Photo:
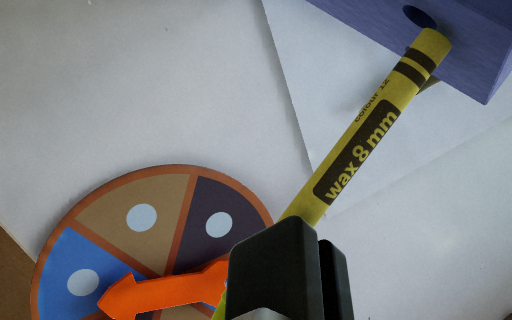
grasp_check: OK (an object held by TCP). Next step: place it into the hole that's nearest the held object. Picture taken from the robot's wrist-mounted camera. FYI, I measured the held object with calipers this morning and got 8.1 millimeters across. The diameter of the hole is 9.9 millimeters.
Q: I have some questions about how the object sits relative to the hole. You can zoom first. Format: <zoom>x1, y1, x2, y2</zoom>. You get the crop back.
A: <zoom>342, 0, 512, 170</zoom>
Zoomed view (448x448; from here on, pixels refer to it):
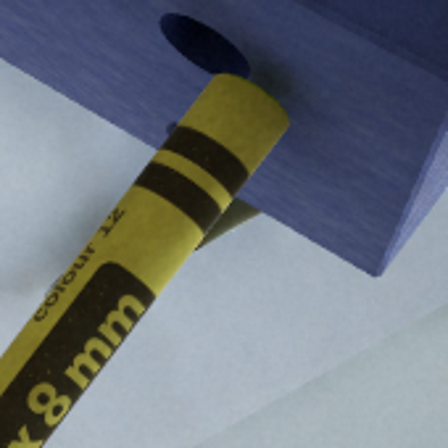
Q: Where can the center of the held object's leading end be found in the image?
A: [253, 98]
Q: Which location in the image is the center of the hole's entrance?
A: [204, 47]
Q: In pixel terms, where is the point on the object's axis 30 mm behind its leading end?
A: [50, 363]
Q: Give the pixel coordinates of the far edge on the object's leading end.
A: [244, 109]
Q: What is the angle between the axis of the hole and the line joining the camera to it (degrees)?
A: 70°
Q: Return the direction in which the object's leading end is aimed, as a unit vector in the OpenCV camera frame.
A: [0.60, -0.80, -0.07]
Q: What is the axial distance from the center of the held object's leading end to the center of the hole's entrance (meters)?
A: 0.0022 m
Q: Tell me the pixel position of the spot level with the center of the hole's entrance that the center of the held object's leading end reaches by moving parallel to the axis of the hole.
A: [267, 78]
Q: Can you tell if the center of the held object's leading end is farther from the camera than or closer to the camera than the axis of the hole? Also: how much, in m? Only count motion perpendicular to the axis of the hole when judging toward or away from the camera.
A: closer, 0.0024 m
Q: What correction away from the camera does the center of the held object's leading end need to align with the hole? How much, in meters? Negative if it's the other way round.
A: 0.0024
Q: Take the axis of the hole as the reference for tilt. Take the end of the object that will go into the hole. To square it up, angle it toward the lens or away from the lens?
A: Away from the lens
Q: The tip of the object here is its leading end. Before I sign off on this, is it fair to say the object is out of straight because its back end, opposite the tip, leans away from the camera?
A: Yes
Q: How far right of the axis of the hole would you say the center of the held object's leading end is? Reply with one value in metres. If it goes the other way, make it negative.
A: 0.0063
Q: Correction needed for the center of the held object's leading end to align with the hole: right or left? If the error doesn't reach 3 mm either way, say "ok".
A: left
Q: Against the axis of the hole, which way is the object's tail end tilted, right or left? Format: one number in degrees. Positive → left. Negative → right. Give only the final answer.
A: 1
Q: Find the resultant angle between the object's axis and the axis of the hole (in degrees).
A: 2°
